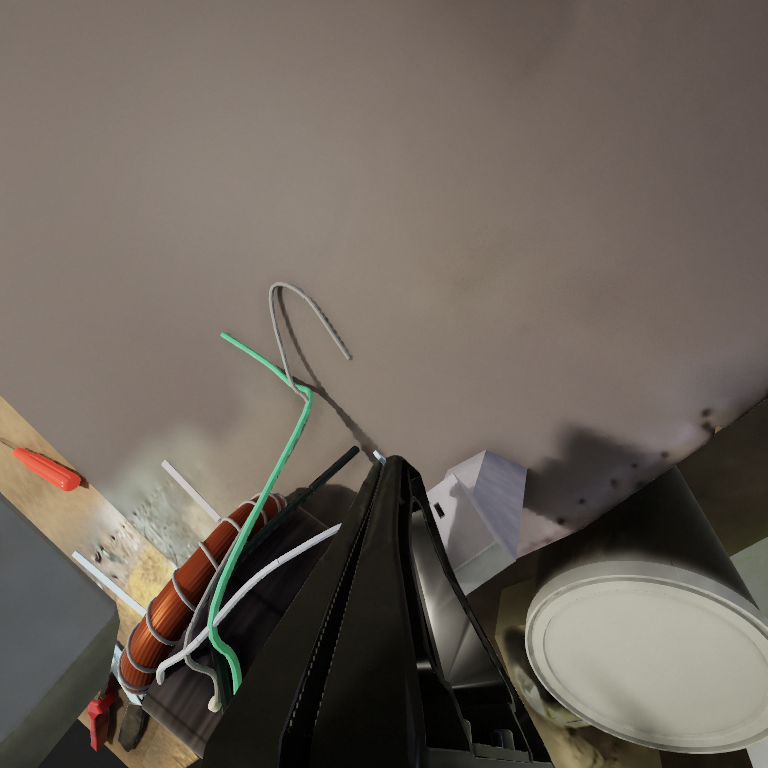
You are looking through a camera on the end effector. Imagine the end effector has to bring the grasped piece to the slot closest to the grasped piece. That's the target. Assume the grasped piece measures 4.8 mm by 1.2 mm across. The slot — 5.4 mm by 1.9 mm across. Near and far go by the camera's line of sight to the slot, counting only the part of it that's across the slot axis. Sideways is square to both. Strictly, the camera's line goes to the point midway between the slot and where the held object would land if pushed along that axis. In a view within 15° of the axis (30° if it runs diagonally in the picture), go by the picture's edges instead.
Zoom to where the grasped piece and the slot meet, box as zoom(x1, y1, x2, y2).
zoom(370, 460, 470, 560)
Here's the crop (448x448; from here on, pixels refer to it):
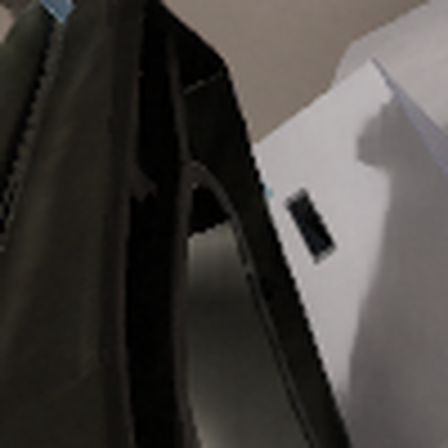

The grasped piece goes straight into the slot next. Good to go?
Not yet. Turn the grasped piece 11 degrees clockwise, as seen from its back end. Then slide it straight in.
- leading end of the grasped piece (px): [255, 181]
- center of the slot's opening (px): [310, 225]
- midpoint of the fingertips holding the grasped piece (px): [117, 36]
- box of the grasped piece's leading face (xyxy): [233, 157, 277, 206]
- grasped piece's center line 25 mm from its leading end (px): [81, 22]
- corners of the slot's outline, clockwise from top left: [287, 206], [305, 192], [333, 244], [314, 258]
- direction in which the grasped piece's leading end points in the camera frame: [0.54, 0.60, 0.59]
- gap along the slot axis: 9.0 mm
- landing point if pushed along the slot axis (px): [309, 230]
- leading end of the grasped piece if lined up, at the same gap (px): [255, 175]
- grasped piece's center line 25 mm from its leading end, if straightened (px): [79, 22]
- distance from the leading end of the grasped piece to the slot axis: 0.5 mm
